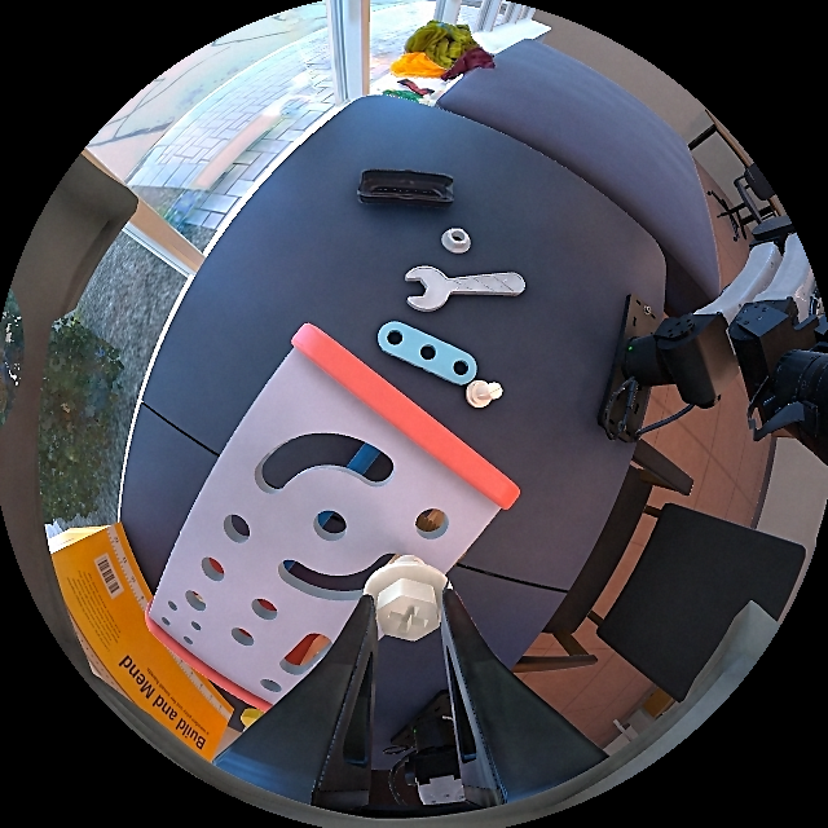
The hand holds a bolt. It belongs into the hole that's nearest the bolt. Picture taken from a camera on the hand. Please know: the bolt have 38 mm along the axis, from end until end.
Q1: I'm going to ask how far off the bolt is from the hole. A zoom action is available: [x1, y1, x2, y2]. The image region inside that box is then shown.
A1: [290, 460, 480, 650]
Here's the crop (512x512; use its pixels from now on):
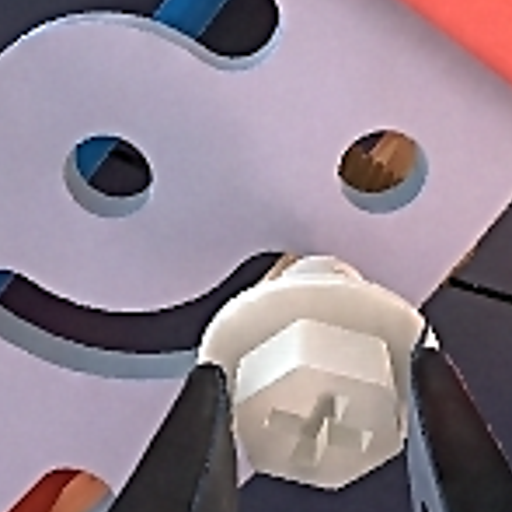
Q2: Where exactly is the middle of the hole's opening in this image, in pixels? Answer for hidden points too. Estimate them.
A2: (383, 172)
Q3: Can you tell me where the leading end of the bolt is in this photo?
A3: (318, 285)
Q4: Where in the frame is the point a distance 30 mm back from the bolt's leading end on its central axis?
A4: (316, 394)
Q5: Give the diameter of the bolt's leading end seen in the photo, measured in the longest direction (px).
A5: 78 px
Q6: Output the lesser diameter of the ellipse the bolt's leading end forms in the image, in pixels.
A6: 65 px
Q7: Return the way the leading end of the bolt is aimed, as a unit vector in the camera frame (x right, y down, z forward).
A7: [-0.01, -0.01, 1.00]
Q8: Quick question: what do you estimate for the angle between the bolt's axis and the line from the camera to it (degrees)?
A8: 30.3°
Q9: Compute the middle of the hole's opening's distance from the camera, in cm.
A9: 13.7 cm
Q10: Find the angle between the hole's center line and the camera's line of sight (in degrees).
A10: 23.6°
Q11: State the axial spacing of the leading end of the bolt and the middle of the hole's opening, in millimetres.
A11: 9.1 mm
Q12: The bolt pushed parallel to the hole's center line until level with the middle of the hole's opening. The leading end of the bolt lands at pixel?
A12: (314, 260)
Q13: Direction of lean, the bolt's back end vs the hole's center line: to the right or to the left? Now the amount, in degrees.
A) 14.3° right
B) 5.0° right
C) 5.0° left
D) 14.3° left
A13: C
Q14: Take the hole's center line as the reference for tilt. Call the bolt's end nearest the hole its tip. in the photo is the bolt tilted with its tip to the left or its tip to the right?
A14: right
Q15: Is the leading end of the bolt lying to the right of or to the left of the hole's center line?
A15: left
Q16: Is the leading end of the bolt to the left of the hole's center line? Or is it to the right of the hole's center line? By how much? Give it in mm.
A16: left, 15.4 mm
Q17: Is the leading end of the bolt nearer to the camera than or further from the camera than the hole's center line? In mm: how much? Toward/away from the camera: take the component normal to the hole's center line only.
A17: further, 13.3 mm
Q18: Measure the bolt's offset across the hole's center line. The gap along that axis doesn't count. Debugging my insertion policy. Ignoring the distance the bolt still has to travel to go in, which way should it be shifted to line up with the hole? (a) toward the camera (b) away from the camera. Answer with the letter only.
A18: a
